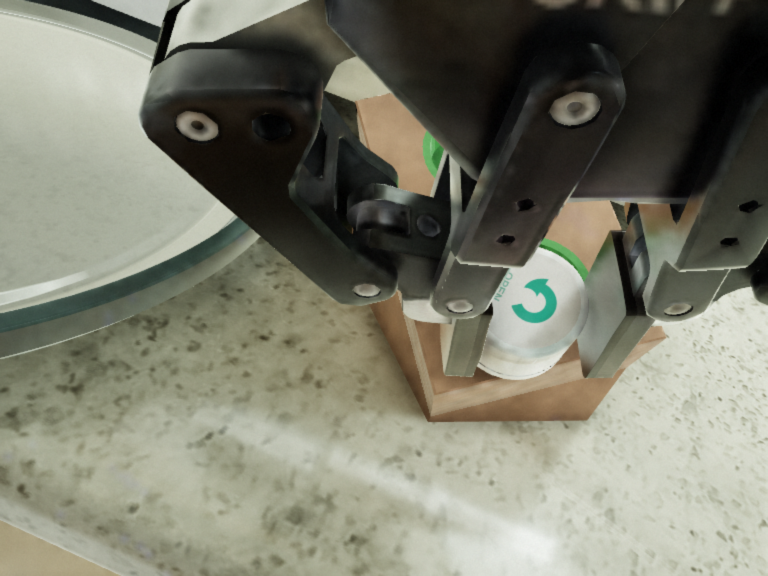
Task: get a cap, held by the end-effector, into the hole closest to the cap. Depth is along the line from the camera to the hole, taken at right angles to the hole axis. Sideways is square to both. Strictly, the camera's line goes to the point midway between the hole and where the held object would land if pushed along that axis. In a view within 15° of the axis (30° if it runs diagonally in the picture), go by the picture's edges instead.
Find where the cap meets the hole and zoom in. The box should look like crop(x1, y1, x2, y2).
crop(340, 140, 630, 430)
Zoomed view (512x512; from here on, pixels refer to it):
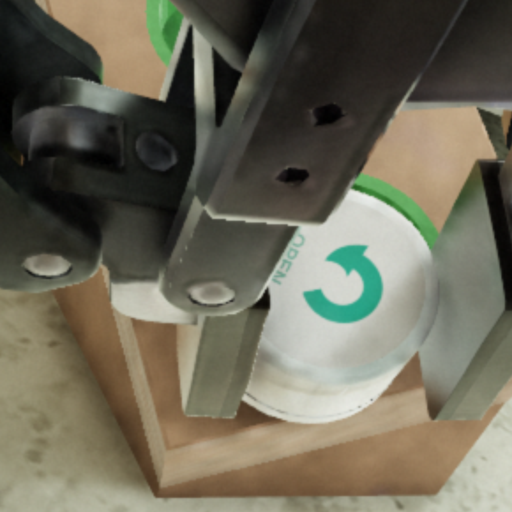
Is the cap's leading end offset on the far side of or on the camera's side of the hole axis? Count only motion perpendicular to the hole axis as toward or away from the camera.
Camera's side
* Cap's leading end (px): (303, 329)
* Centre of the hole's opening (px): (335, 267)
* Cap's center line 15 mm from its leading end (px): (320, 298)
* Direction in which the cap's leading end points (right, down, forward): [0.02, 0.36, 0.93]
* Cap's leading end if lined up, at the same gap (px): (342, 253)
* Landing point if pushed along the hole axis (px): (297, 340)
